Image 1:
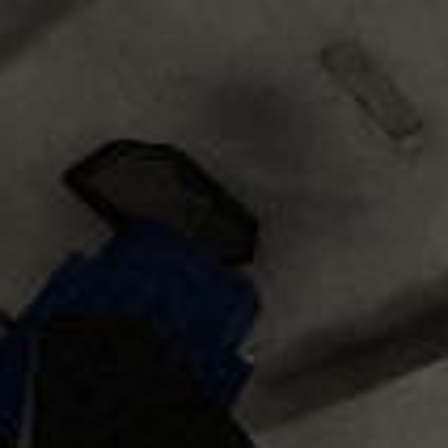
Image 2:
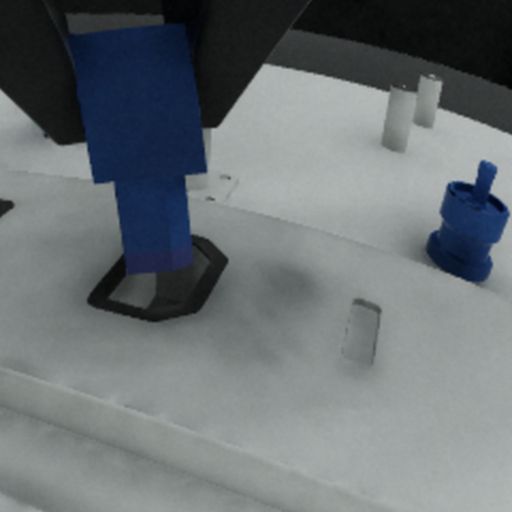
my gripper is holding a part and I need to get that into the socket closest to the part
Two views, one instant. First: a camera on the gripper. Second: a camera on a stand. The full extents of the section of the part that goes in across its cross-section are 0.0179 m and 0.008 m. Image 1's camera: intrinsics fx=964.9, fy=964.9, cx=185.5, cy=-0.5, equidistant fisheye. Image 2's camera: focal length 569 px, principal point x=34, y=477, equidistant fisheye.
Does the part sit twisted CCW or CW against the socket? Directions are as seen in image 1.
It sits twisted 24° CCW.
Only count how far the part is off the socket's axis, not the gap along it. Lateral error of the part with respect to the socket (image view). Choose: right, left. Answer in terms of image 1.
Right
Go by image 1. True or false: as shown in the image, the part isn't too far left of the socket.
True
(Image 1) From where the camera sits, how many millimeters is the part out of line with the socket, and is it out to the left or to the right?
3 mm, to the right
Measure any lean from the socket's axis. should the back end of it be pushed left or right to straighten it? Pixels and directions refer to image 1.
right
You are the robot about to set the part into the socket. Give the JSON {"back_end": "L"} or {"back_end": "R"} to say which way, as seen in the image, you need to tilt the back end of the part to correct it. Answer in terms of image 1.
{"back_end": "R"}
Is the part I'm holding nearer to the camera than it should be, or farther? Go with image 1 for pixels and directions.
It's farther than it should be.
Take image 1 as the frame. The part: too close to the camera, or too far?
Too far
